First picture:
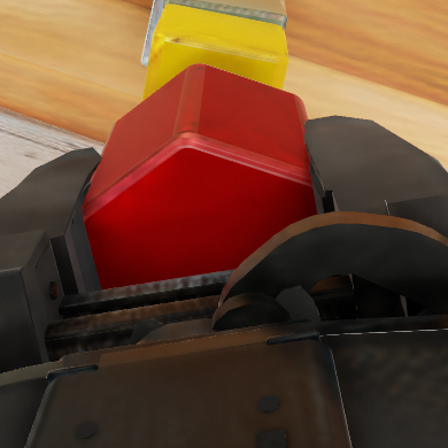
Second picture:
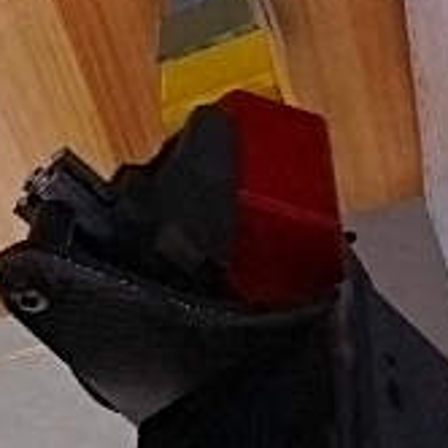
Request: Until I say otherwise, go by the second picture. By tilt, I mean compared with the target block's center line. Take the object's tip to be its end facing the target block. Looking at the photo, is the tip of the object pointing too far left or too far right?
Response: It's pointing too far right.
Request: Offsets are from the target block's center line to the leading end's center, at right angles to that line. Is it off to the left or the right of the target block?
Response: right
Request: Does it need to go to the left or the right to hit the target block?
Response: left
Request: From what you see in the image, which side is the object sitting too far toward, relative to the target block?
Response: The right
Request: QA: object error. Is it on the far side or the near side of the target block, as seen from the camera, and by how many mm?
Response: Near side, 4 mm
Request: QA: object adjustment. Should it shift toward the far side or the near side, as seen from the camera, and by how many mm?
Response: Far side, 4 mm
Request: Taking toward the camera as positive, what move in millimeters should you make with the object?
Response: -4 mm
